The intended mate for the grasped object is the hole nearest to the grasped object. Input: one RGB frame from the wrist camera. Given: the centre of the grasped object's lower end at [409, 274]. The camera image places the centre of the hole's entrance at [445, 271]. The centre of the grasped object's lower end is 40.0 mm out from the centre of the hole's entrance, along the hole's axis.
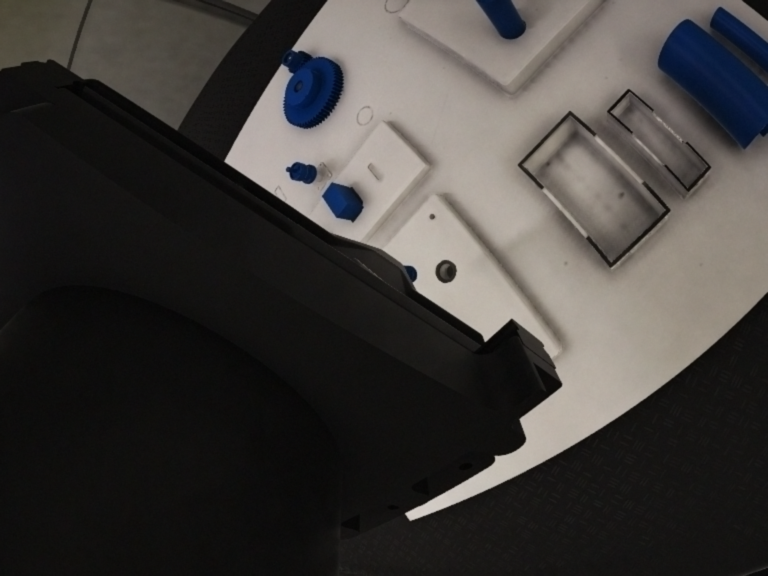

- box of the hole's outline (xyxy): [438, 263, 453, 279]
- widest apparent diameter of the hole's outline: 16 px
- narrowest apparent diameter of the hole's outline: 14 px
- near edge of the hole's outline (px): [453, 271]
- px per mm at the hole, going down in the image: 1.8
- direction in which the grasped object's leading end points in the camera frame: [0.51, -0.05, 0.86]
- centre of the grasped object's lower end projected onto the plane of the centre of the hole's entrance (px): [448, 274]
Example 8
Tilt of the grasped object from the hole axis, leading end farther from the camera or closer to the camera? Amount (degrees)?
Can't tell exactly from this view: probably between 25° closer and 10° farther. I'd look again from closer, or from another side.
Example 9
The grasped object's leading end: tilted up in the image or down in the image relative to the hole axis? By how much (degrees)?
Can't tell exactly from this view: somewhere between 20° up and 15° down. A closer look or another angle would help.
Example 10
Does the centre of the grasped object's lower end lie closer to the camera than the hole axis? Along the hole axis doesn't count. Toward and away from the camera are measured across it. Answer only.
yes
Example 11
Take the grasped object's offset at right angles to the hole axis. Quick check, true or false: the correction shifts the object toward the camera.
False
